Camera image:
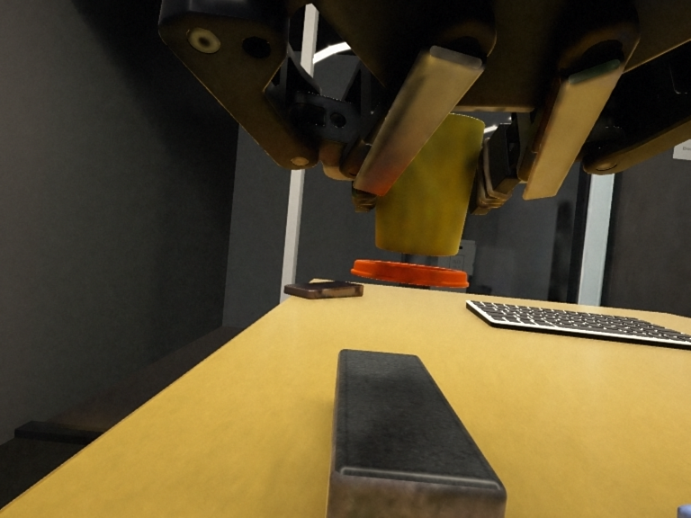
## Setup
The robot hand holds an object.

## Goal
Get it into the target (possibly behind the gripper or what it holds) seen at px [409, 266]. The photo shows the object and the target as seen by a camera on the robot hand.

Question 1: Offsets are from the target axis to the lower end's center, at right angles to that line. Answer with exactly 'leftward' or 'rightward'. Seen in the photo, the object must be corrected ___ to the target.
leftward
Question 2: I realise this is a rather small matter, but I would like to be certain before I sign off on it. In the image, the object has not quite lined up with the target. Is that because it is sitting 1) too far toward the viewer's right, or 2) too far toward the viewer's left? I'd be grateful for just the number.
1
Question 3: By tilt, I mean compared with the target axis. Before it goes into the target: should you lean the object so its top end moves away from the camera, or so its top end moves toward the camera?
away
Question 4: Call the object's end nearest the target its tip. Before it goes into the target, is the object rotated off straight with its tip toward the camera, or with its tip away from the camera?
It's rotated with its tip away from the camera.
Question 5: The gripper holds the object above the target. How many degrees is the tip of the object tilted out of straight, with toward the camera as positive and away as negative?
-7°
